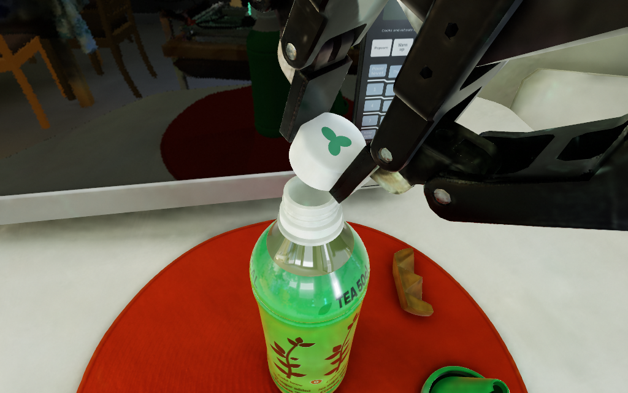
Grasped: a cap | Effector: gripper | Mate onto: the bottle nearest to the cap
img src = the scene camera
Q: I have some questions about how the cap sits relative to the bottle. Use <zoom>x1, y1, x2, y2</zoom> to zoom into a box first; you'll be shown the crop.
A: <zoom>250, 110, 390, 250</zoom>
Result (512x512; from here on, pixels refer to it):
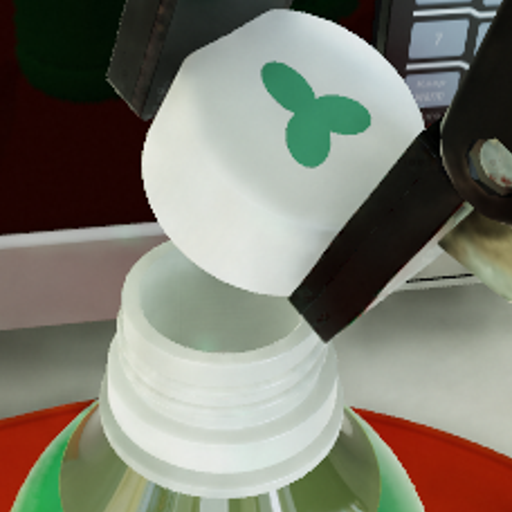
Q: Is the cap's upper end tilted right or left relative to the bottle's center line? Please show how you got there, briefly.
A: Bottom at (259, 188)
10 mm back along its center line: (289, 143)
If it were straight, that would be at (262, 119)
The difference has a component of 27.7 px right
At about 8.58 px/mm, that's 27.7 / 8.58 = 3.2 mm
Its upper end leans asin(3.2 / 10) = 19° that way, so its bottom points left
Answer: right
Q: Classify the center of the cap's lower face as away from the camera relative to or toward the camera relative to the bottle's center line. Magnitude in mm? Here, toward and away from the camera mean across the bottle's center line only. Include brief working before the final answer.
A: Bottom at (259, 188), bottle at (224, 292)
Gap along the axis ≈ 9.7 mm
Pushed straight on, it lands at (256, 249)
Its miss has a component of 43.9 px away from the camera
Scale that way ≈ 5.14 px/mm
Offset = 43.9 / 5.14 = 8.5 mm
Answer: away, 8.5 mm
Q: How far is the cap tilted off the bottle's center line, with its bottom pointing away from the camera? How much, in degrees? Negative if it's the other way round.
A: 19
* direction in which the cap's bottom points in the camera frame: [-0.33, 0.43, 0.84]
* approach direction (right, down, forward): [-0.02, 0.74, 0.68]
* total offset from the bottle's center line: 9.4 mm
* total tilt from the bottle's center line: 27 deg
